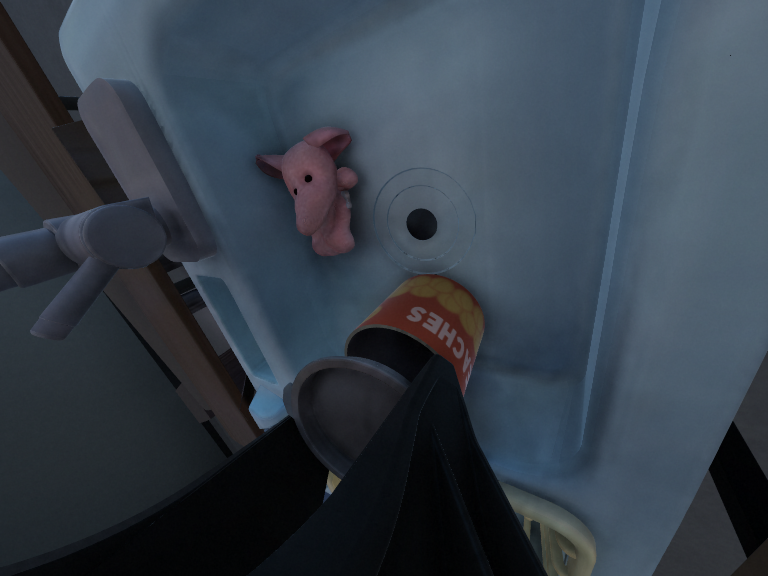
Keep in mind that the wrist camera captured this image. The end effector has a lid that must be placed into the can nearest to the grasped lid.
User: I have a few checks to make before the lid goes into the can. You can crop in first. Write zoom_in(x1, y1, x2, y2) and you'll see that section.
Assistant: zoom_in(230, 260, 480, 510)
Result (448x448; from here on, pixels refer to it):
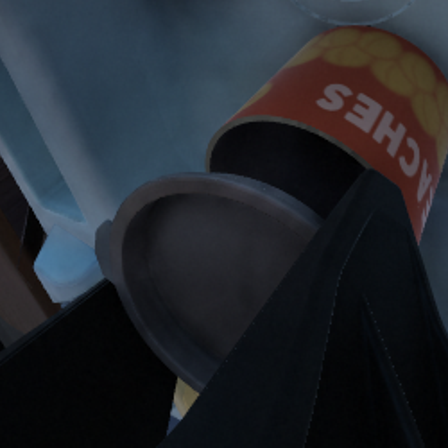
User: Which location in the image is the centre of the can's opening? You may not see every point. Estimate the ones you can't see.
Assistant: x=299, y=210
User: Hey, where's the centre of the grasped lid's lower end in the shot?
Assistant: x=249, y=283
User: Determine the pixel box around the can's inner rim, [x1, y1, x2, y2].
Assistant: [210, 121, 407, 289]
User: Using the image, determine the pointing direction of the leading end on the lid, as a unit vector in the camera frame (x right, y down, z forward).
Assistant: [0.40, -0.32, 0.86]
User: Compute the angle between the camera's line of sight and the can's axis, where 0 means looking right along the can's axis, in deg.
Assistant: 54.9
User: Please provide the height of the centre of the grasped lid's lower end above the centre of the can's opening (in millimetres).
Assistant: 26
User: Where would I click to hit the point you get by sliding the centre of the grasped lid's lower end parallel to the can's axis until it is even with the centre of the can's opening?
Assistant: x=300, y=203
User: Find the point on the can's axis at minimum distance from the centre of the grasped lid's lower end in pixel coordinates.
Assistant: x=250, y=291
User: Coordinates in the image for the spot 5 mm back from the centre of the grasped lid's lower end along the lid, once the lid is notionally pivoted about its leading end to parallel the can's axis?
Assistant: x=238, y=302
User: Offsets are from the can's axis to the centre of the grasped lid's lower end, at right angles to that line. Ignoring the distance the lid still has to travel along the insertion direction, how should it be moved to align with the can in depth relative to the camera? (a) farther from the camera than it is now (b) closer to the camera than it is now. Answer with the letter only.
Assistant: a
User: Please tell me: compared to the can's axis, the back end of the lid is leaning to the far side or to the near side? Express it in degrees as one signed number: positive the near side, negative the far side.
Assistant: 12.0
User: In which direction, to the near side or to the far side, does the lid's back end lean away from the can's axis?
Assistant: near side
